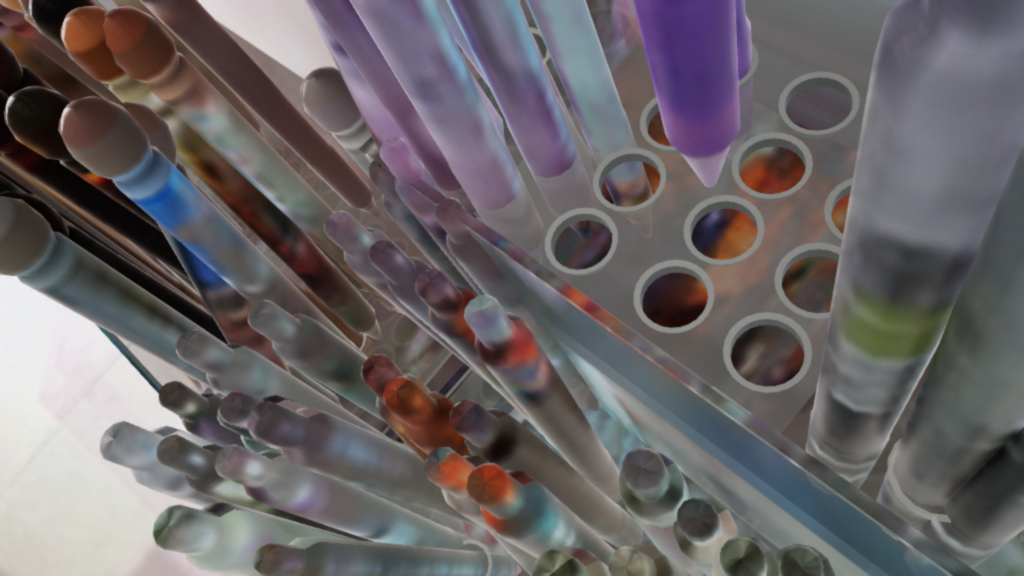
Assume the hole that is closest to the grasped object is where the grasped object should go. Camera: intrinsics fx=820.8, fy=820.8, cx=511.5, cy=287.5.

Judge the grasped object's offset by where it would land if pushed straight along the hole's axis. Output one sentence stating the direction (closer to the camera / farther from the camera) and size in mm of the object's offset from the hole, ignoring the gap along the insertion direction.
The object is 1 mm closer to the camera.
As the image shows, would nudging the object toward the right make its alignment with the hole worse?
No
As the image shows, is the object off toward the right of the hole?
No
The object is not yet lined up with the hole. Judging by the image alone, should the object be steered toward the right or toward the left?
Toward the right
